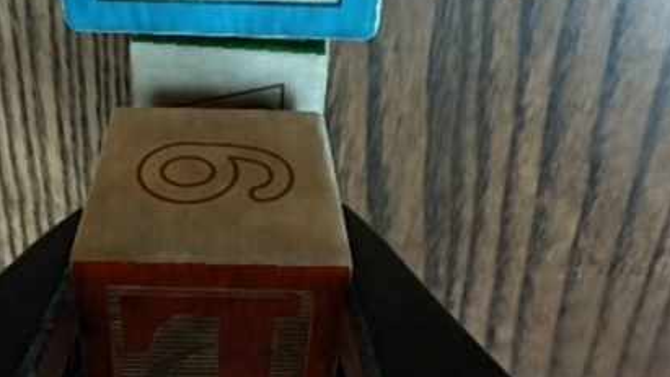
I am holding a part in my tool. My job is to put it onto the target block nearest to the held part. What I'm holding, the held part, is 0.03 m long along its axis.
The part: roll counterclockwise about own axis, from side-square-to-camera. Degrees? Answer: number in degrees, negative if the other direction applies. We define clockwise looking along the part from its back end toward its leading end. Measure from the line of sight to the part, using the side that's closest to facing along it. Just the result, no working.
1
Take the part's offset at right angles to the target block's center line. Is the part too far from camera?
Yes
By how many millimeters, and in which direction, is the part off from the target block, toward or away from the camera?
5.4 mm away from the camera
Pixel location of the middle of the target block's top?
(225, 131)
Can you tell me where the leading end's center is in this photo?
(216, 187)
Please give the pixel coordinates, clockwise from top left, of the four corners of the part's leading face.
(112, 102), (324, 107), (306, 259), (124, 255)
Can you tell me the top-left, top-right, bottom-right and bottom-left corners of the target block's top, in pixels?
(126, 39), (329, 53), (313, 213), (137, 197)
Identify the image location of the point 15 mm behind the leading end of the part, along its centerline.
(213, 260)
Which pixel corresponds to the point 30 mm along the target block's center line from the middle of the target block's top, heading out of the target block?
(192, 273)
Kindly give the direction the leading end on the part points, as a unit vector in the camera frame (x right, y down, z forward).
[0.01, -0.51, 0.86]
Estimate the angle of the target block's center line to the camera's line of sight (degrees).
35
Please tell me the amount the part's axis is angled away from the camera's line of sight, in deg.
40
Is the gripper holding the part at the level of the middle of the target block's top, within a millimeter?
no
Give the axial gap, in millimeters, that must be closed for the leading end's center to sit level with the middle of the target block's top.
7.0 mm
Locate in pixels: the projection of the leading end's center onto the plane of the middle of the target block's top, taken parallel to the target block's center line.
(223, 159)
